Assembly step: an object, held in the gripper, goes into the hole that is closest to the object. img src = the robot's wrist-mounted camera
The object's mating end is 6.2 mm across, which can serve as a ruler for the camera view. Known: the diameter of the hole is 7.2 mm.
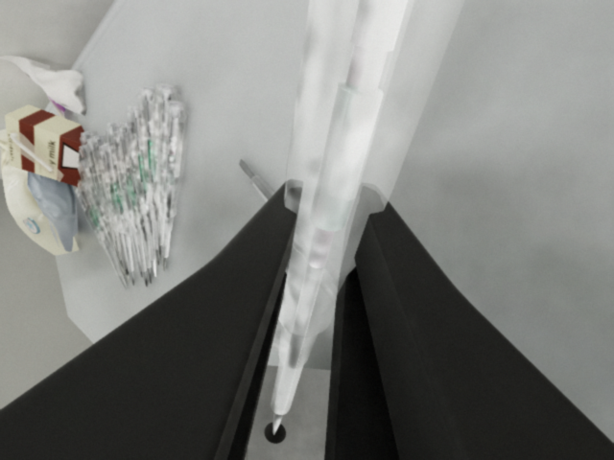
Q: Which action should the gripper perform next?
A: Swing the object's tail end 11° farther from the camera, pivoting on its leading end. Then guide it straight in.
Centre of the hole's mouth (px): (275, 432)
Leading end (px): (274, 428)
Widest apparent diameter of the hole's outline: 22 px
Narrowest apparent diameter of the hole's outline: 21 px
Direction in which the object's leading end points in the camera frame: [-0.16, 0.76, 0.62]
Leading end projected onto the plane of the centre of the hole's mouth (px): (273, 432)
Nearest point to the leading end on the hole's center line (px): (276, 428)
